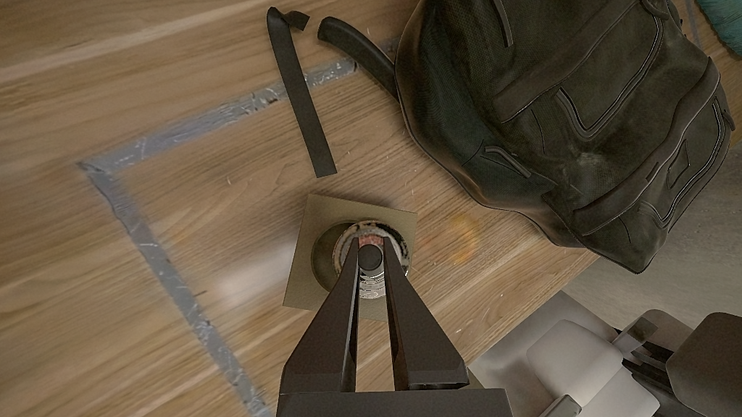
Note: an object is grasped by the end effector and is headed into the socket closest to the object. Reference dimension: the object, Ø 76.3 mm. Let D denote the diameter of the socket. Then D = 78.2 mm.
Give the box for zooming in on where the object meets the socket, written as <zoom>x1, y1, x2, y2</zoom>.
<zoom>260, 160, 470, 370</zoom>
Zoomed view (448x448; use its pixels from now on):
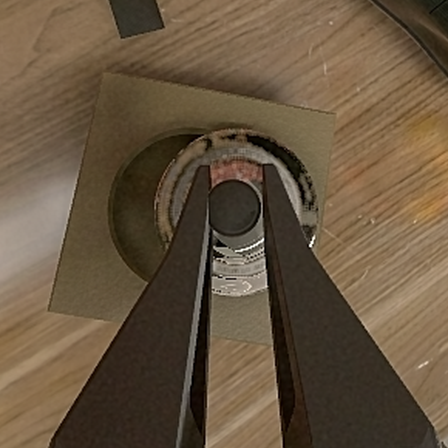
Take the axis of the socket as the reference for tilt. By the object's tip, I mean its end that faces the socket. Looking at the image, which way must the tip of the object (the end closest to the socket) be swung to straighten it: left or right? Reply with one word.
left
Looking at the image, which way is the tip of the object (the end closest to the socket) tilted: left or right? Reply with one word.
right
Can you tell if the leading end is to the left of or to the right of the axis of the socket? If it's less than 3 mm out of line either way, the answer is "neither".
right
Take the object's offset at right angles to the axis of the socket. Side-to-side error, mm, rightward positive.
21.2 mm
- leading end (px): (236, 209)
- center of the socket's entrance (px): (190, 207)
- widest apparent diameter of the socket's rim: 167 px
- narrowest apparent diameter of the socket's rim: 162 px
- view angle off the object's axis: 0.6°
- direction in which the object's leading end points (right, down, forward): [0.01, 0.19, 0.98]
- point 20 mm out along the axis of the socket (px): (191, 207)
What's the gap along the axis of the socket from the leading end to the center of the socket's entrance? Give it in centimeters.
Can't tell exactly when looking along the axis: roughly 0.00 to 1.20 cm. A side view would settle it.
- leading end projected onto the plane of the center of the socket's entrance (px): (234, 210)
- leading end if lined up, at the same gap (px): (190, 207)
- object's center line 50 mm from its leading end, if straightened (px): (250, 207)
